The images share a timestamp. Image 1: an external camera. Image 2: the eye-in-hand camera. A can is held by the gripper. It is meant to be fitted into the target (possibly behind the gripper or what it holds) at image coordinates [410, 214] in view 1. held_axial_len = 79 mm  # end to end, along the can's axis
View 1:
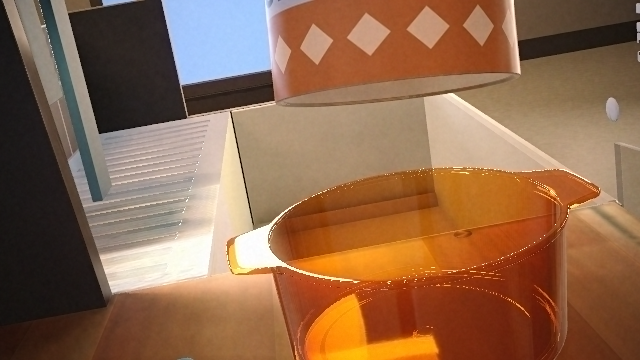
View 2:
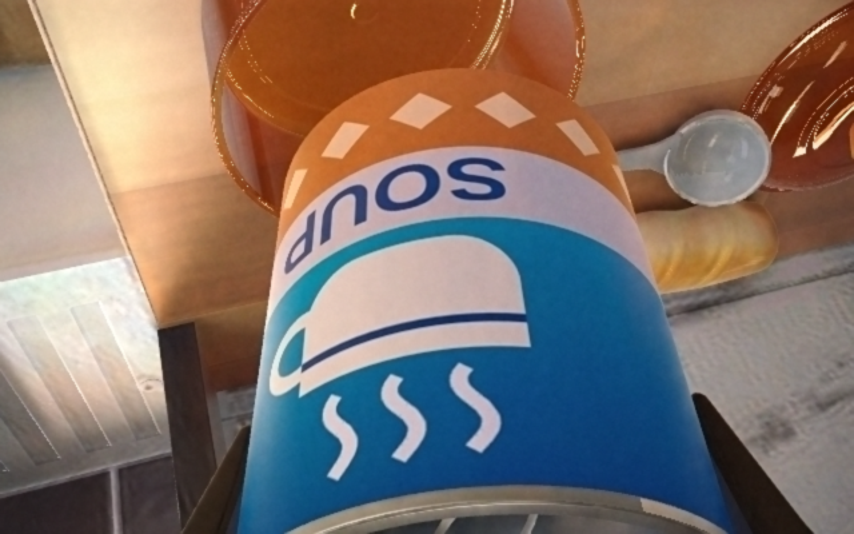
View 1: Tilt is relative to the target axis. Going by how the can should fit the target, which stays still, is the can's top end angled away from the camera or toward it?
The top end is angled 16 degrees away from the camera.
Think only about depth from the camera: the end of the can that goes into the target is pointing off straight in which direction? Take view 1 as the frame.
Toward the camera
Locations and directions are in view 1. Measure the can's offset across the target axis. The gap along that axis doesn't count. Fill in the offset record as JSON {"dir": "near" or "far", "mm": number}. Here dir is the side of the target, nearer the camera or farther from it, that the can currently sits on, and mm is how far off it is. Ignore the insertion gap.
{"dir": "far", "mm": 1.1}
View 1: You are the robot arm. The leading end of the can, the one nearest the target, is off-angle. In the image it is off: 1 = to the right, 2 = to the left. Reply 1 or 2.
2
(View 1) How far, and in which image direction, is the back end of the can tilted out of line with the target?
2° to the right
